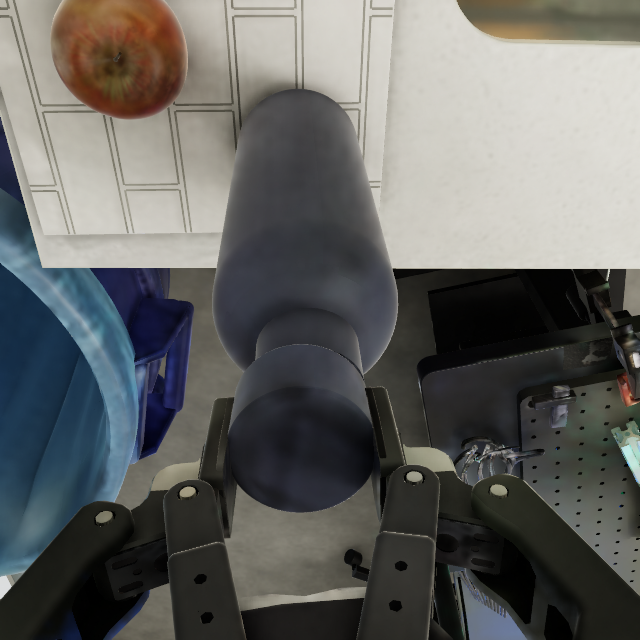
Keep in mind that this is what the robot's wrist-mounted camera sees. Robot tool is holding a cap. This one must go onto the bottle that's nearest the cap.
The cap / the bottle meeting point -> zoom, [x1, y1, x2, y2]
[170, 270, 420, 520]
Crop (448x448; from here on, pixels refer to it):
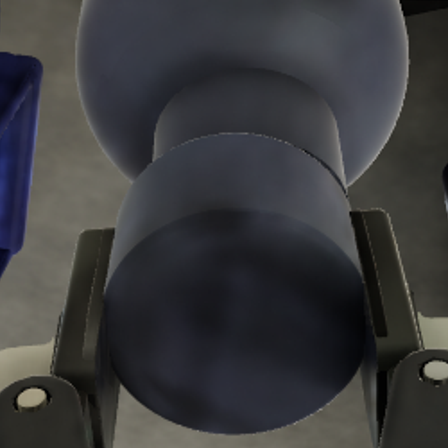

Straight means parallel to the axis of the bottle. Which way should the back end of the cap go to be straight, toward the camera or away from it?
Away from the camera, by 13°.

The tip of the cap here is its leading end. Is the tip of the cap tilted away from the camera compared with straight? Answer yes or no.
yes

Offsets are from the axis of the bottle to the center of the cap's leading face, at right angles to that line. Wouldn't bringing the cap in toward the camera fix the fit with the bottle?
No

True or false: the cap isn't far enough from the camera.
True

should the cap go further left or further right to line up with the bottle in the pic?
further right

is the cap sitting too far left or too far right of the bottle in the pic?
too far left

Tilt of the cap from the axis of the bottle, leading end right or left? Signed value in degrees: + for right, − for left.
0
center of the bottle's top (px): (250, 216)
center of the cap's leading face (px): (235, 237)
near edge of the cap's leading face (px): (231, 130)
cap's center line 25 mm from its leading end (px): (236, 322)
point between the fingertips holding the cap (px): (236, 258)
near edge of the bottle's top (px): (247, 138)
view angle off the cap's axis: 32°
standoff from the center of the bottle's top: 6.2 mm
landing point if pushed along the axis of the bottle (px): (234, 213)
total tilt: 13°
